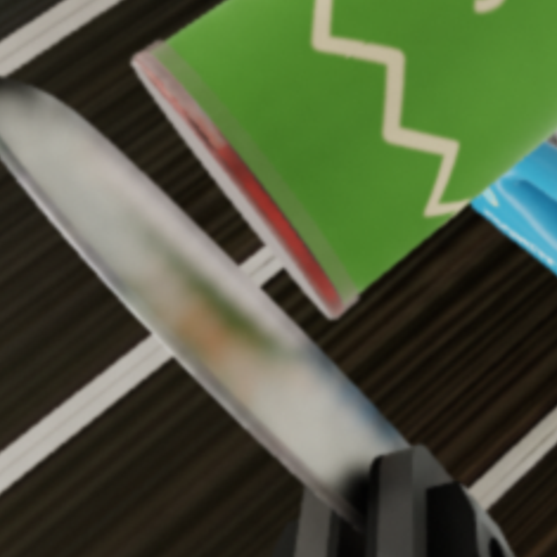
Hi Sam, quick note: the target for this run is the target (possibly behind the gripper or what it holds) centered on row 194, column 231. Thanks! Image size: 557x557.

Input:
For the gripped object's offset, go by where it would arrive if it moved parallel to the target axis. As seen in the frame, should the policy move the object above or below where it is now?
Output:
Above

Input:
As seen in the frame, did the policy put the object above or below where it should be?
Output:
Below

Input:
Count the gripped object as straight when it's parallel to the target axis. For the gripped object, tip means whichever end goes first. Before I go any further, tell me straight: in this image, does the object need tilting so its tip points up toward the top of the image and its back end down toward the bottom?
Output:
No
